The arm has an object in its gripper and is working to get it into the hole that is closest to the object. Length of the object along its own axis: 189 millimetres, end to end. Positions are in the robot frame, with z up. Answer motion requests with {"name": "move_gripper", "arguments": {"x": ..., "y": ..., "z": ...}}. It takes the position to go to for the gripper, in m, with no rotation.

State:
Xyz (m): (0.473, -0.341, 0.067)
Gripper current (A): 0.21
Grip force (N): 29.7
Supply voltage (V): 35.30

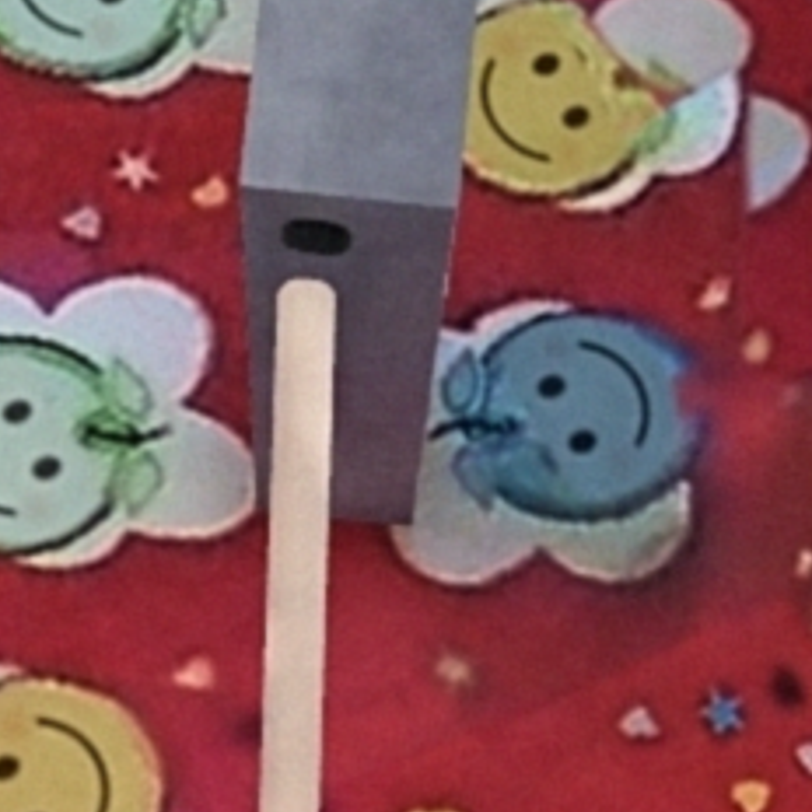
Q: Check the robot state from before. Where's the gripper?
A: (0.473, -0.341, 0.067)
